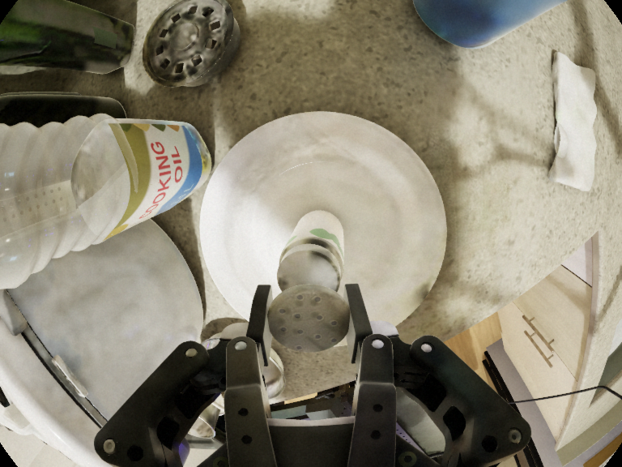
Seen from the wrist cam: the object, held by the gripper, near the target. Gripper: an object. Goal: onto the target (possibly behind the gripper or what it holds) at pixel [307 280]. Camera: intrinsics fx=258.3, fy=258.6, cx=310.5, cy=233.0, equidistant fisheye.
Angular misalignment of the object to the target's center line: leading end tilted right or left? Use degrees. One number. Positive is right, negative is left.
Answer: -7
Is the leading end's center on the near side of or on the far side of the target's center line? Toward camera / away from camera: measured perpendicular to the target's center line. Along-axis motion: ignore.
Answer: near side
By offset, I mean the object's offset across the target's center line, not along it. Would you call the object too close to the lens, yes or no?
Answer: Yes
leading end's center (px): [309, 317]
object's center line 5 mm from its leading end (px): [309, 324]
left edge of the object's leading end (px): [268, 311]
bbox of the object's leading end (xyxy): [268, 283, 349, 346]
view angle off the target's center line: 30°
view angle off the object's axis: 39°
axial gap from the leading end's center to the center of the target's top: 44.3 mm
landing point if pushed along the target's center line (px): [317, 274]
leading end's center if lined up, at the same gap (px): [296, 324]
